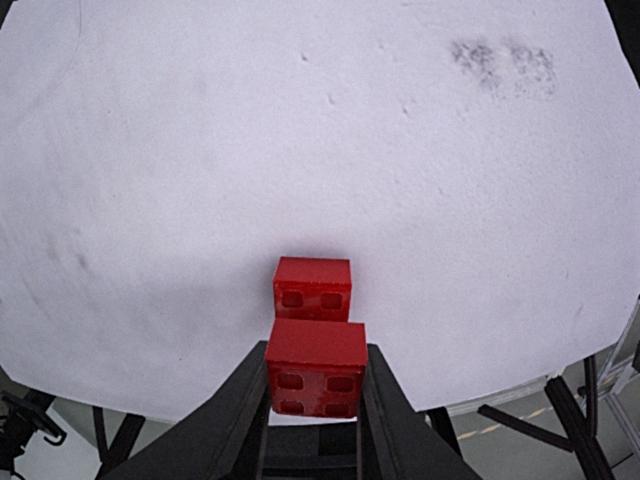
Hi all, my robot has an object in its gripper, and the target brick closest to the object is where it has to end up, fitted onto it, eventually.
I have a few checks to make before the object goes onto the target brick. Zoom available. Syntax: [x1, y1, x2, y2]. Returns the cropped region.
[200, 230, 390, 420]
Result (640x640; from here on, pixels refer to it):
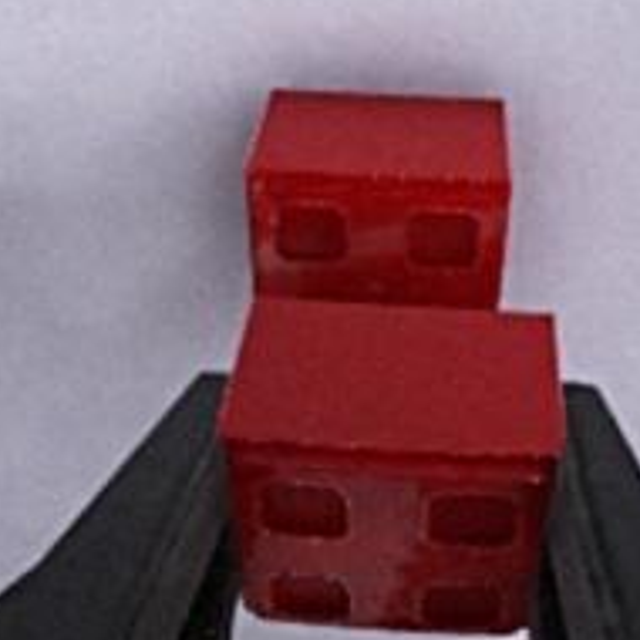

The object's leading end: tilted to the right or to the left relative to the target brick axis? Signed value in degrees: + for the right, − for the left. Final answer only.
0.8

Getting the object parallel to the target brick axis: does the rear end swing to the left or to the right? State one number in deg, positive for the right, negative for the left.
0.8

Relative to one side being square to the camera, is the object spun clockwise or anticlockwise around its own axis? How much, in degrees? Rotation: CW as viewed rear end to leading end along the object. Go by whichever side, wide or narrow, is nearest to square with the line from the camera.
2.1° anticlockwise

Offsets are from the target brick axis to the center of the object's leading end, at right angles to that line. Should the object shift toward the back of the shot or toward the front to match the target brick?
Toward the front

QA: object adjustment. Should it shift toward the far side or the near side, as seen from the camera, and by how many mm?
Near side, 3.1 mm

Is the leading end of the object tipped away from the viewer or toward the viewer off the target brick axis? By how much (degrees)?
0.8° toward

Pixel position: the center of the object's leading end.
(399, 407)

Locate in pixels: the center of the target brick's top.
(374, 288)

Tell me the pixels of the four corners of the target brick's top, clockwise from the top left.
(251, 185), (502, 198), (483, 376), (264, 364)

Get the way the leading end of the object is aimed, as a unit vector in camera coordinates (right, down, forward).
[0.06, -0.45, 0.89]

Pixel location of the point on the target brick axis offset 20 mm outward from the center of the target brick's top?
(362, 408)

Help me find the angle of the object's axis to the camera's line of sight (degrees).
47.8

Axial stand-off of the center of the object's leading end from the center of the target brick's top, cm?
1.65 cm

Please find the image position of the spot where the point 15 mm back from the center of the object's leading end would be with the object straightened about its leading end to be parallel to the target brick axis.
(392, 514)

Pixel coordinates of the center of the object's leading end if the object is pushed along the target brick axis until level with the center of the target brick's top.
(405, 310)
